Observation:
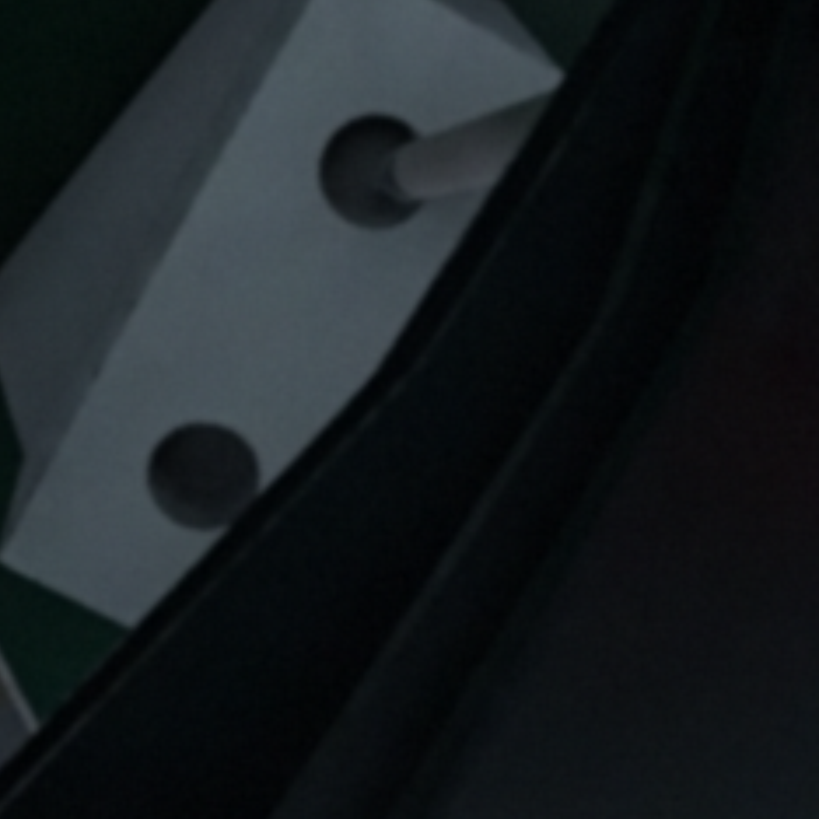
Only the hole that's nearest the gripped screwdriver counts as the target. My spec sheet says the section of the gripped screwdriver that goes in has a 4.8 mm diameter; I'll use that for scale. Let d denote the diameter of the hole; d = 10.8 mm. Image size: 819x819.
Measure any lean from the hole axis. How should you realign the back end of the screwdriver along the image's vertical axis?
Tilt it down

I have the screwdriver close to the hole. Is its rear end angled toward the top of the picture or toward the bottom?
Top

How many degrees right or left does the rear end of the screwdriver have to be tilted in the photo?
7° left.

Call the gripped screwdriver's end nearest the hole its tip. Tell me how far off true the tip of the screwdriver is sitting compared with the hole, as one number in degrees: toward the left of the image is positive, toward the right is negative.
7°

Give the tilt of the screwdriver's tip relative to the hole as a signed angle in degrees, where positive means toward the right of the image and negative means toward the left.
-7°
